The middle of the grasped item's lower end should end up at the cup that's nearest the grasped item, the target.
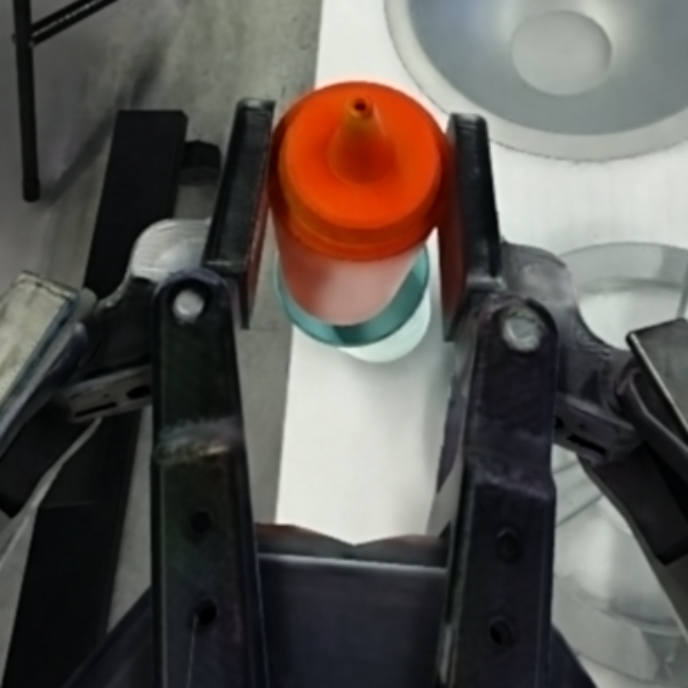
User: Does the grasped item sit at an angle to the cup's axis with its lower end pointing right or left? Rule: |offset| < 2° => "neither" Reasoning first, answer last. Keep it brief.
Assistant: Lower end at (341, 263)
50 mm back along its center line: (350, 216)
If it were straight, that would be at (305, 210)
The difference has a component of 44.5 px right
At about 4.39 px/mm, that's 44.5 / 4.39 = 10.1 mm
Its top leans asin(10.1 / 50) = 12° that way, so its lower end points left
So: Left
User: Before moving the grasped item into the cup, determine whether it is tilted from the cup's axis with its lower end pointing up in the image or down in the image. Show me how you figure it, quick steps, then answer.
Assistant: Lower end at (341, 263)
50 mm back along its center line: (350, 216)
If it were straight, that would be at (305, 210)
The difference has a component of 6.4 px down in the image
At about 4.29 px/mm, that's 6.4 / 4.29 = 1.5 mm
Its top leans asin(1.5 / 50) = 2° that way, so its lower end points up in the image
So: Up
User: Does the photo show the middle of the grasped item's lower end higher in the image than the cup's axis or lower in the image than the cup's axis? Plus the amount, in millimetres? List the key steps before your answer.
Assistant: Lower end at (341, 263), cup at (350, 265)
Gap along the axis ≈ 11.9 mm
Pushed straight in, it lands at (348, 273)
Its miss has a component of 7.9 px down in the image
Scale that way ≈ 3.35 px/mm
Offset = 7.9 / 3.35 = 2.4 mm
So: 2.4 mm lower
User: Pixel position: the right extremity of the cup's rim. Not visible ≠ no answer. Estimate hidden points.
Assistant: (426, 262)
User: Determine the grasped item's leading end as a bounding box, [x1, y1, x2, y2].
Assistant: [281, 205, 401, 325]
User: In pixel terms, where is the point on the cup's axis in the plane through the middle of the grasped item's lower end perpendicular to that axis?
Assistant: (343, 255)
